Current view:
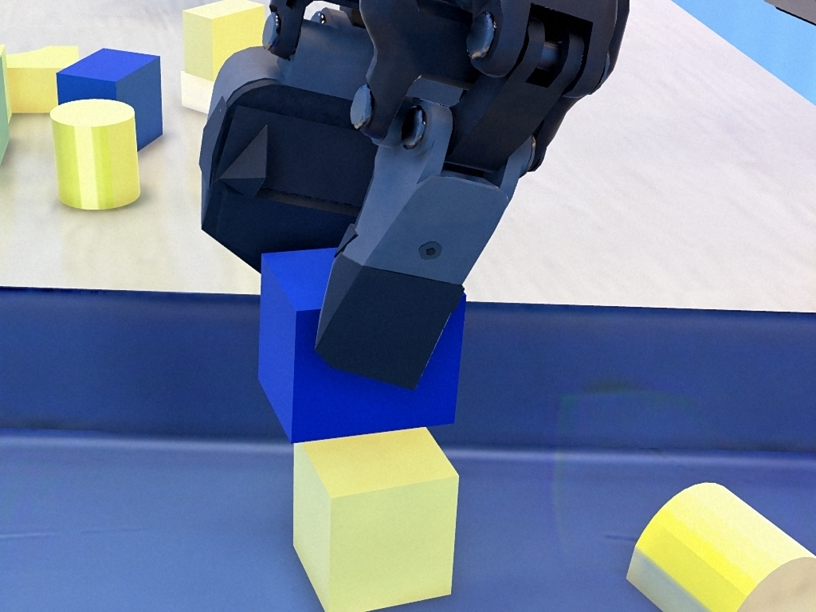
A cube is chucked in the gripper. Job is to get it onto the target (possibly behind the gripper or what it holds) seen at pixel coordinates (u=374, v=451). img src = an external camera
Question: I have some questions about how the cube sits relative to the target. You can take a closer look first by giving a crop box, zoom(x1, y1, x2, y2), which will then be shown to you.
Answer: zoom(170, 170, 540, 540)
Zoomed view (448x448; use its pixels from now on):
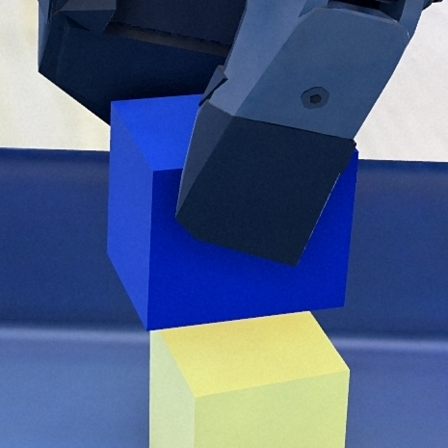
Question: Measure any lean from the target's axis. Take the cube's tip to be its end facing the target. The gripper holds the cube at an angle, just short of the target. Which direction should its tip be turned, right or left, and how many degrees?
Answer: Right, 1.6 degrees
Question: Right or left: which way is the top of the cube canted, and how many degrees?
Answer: Right, 1.6 degrees
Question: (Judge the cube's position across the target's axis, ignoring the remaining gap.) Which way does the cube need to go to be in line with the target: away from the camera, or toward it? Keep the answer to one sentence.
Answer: It needs to go toward the camera.
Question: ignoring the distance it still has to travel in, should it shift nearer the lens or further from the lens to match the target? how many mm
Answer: nearer the lens, 3.6 mm
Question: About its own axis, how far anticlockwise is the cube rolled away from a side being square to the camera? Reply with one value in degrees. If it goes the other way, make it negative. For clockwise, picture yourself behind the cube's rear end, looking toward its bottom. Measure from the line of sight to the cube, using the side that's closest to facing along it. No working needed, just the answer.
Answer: 19.3
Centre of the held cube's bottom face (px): [223, 279]
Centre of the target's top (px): [247, 340]
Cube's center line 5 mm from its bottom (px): [224, 254]
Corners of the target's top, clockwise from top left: [148, 313], [295, 290], [351, 369], [194, 396]
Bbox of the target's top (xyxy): [148, 290, 351, 396]
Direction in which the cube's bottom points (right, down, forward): [-0.07, 0.89, 0.44]
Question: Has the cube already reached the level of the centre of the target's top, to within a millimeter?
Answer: No
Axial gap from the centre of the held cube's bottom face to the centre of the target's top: 10.4 mm
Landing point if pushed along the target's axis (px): [221, 329]
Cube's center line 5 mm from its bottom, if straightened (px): [224, 254]
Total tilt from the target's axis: 1.6°
